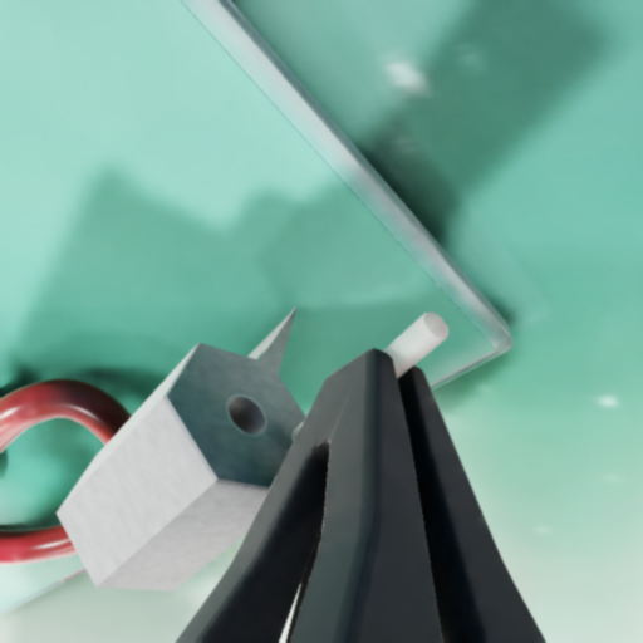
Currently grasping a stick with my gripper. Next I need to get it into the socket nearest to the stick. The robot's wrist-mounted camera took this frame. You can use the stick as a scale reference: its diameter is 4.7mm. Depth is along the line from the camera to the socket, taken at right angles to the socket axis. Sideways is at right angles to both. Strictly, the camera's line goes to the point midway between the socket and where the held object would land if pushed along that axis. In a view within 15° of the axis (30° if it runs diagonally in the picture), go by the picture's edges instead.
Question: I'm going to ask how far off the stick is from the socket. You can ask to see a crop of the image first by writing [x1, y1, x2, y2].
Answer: [210, 350, 390, 530]
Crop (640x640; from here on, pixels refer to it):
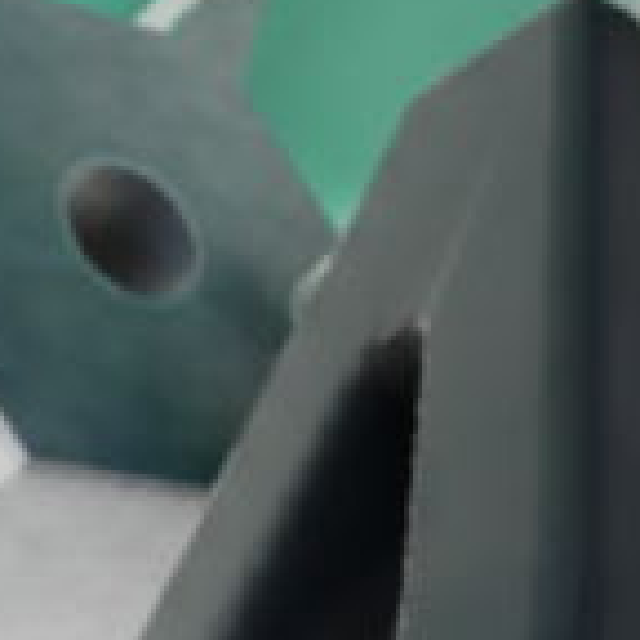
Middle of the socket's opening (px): [132, 230]
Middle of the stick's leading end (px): [327, 322]
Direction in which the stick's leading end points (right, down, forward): [-0.53, 0.55, 0.64]
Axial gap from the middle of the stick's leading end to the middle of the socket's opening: 2.4 mm
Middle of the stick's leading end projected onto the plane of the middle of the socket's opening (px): [298, 346]
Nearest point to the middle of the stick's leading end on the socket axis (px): [159, 204]
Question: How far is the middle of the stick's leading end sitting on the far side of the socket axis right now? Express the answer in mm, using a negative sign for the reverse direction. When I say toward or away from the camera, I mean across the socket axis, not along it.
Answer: 3.8
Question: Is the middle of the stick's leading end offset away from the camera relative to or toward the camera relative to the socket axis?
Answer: Away
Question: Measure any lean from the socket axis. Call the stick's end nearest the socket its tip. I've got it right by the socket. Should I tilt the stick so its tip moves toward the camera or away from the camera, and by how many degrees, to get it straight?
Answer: Tip toward the camera, 8.6°
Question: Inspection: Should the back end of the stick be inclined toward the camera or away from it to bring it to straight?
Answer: The back end should be inclined 8.6° away from the camera.
